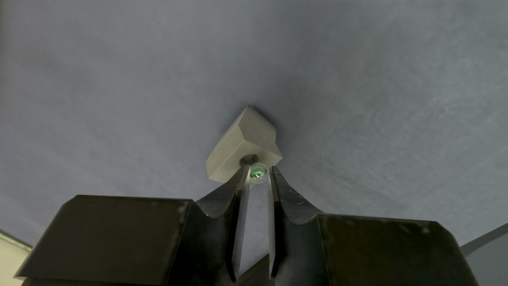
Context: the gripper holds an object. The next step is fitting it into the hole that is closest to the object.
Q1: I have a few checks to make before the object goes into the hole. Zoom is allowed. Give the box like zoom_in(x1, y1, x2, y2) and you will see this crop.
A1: zoom_in(190, 110, 290, 210)
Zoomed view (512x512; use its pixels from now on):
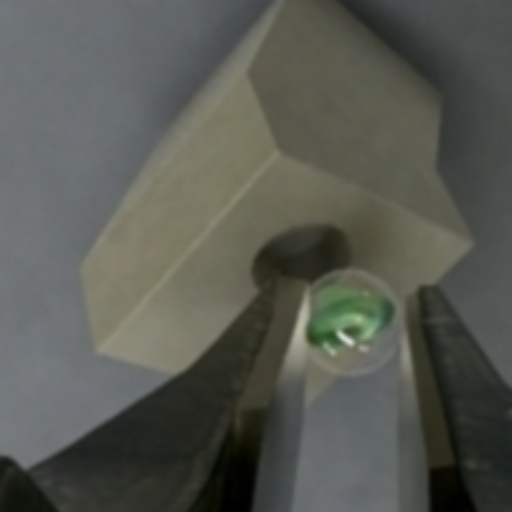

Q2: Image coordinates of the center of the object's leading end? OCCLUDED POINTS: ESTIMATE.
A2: [335, 279]

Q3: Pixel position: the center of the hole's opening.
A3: [302, 262]

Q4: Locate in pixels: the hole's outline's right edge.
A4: [352, 242]

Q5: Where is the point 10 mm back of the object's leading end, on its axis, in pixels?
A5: [356, 341]

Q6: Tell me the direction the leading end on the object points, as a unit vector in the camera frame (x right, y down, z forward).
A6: [-0.28, -0.77, 0.58]

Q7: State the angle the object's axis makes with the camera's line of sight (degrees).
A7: 60 deg

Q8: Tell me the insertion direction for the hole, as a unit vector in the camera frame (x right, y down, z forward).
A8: [-0.29, -0.65, 0.70]

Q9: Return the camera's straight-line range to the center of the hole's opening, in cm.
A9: 15.5 cm

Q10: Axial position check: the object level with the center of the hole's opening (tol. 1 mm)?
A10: No

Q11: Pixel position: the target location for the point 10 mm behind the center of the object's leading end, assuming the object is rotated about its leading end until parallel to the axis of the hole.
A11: [357, 334]

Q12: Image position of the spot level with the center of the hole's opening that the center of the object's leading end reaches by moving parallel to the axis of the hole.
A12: [325, 255]

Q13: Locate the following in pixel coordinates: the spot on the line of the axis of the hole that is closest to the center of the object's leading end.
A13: [311, 286]

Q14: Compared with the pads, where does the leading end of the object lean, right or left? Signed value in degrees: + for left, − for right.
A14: 20

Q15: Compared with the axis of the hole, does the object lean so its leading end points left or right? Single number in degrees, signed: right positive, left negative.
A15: 3

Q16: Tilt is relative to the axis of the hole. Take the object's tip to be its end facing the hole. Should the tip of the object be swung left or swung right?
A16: It should be swung left.

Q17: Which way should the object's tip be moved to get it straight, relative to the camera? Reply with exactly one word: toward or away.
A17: away
